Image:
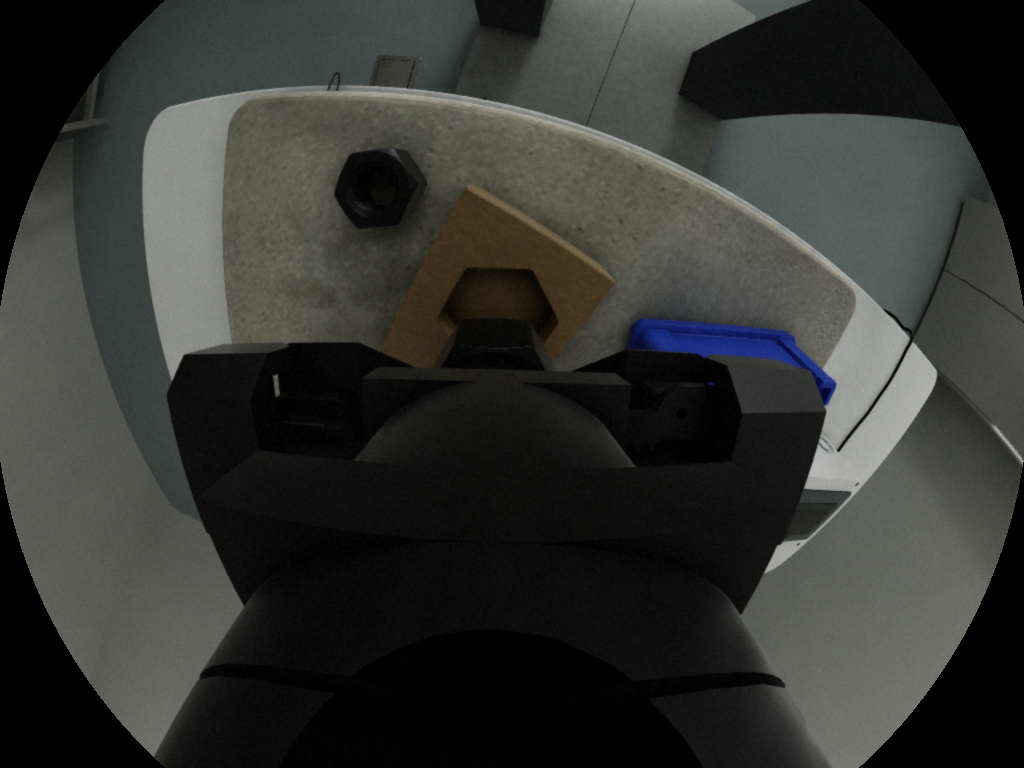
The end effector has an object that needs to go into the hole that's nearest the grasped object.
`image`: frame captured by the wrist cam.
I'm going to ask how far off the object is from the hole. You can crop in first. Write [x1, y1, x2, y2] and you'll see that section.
[400, 240, 620, 460]
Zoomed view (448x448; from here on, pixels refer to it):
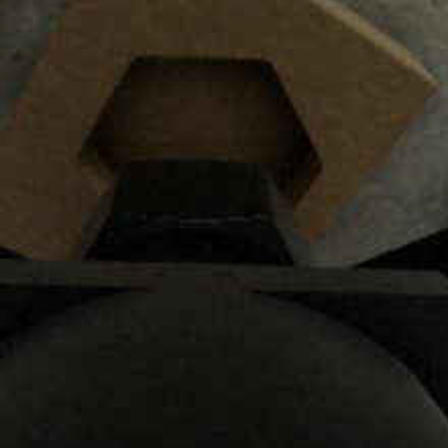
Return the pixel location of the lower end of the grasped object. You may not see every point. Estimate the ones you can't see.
(191, 258)
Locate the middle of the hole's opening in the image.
(198, 162)
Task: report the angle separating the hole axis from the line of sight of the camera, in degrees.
24°
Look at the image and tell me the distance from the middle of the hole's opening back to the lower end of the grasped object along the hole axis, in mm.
22.4 mm
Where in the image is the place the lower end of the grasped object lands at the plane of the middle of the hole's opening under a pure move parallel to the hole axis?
(195, 215)
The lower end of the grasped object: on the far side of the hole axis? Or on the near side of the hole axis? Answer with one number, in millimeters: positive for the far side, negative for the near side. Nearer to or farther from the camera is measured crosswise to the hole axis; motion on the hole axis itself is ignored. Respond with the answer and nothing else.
15.5
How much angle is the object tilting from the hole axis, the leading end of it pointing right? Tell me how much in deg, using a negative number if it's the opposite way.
-1
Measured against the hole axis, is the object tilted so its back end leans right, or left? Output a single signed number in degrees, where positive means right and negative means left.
1
